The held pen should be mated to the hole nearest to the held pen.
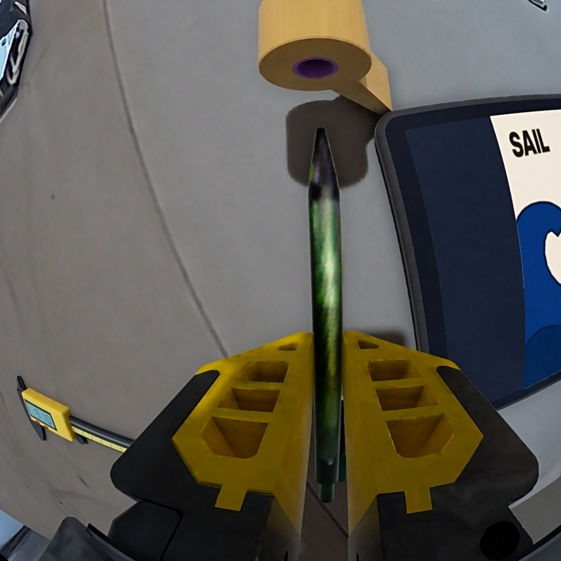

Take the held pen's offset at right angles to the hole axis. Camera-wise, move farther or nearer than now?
Nearer
